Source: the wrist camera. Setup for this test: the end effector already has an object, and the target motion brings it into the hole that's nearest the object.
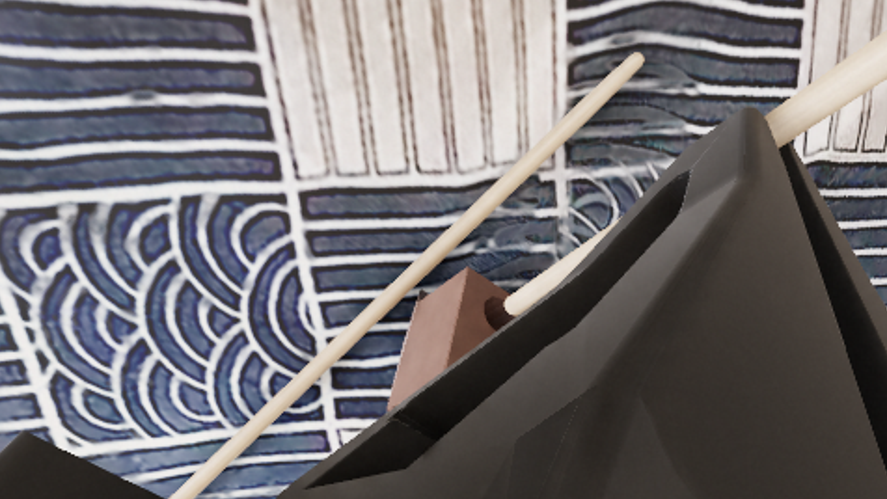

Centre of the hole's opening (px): (499, 315)
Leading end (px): (512, 306)
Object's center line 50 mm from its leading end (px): (641, 220)
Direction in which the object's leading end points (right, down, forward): [-0.57, 0.36, 0.74]
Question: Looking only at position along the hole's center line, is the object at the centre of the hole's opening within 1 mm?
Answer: No
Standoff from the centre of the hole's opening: 8.3 mm
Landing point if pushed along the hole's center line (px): (491, 320)
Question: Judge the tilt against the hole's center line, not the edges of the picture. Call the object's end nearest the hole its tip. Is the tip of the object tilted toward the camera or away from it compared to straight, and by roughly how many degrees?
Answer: Away from the camera, 16°
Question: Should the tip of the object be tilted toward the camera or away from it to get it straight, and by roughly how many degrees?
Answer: Toward the camera, 16°
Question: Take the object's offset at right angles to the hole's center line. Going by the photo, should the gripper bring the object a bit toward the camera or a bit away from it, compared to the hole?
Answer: A bit away from the camera, 3.9 mm.
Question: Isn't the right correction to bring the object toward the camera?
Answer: No
